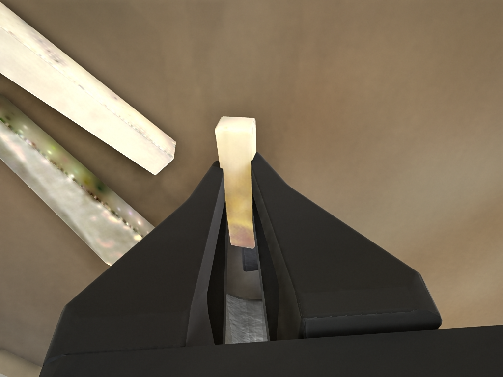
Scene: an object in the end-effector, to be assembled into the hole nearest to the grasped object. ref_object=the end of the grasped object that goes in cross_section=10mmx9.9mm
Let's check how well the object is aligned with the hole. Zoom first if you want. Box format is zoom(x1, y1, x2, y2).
zoom(180, 120, 350, 290)
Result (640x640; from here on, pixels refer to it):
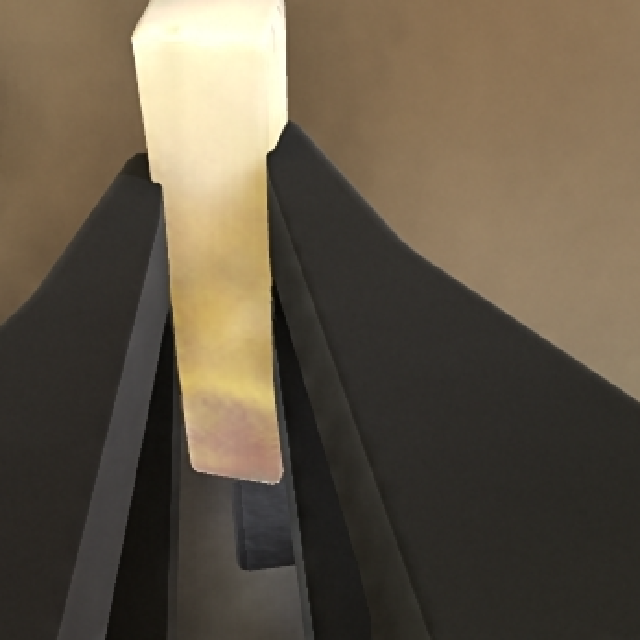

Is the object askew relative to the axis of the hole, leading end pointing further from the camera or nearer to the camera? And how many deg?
1 deg nearer

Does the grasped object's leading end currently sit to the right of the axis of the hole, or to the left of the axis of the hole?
left

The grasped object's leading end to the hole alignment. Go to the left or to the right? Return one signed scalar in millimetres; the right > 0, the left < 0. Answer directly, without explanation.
4.8

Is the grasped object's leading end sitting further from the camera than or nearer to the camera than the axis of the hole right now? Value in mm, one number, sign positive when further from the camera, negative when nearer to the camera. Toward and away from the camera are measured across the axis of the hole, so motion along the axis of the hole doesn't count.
-3.1

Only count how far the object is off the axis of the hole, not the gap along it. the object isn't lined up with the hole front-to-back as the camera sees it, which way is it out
forward, toward the camera

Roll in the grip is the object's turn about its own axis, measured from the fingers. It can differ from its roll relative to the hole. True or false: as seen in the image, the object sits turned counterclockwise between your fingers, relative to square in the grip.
False

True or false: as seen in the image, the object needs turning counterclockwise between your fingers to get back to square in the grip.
True

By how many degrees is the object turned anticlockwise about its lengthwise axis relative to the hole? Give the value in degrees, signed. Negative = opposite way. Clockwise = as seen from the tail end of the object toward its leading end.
-13

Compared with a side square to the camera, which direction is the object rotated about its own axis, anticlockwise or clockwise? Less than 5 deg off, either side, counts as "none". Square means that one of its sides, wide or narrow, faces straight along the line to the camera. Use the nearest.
clockwise
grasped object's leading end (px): [245, 452]
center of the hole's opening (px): [296, 517]
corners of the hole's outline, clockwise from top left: [229, 479], [350, 468], [368, 558], [237, 571]
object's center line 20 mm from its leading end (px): [233, 286]
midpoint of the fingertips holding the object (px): [215, 189]
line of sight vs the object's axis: 48 deg
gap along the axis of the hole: 12.8 mm
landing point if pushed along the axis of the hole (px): [252, 542]
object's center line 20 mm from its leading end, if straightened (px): [232, 289]
